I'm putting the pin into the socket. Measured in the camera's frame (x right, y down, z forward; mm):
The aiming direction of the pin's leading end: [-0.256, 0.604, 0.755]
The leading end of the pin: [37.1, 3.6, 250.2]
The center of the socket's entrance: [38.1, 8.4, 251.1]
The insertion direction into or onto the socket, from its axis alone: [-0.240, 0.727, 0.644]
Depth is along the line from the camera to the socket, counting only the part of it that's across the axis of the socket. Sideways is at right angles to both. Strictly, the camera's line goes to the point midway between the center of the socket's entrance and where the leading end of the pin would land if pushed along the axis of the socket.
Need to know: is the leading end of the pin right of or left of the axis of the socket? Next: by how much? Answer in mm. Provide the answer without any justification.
2.8 mm left
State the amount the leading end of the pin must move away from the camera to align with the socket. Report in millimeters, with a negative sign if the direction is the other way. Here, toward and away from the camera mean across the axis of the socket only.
-1.6
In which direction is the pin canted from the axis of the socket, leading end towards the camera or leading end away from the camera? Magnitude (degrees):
8 deg away
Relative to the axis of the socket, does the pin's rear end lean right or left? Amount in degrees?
5 deg right
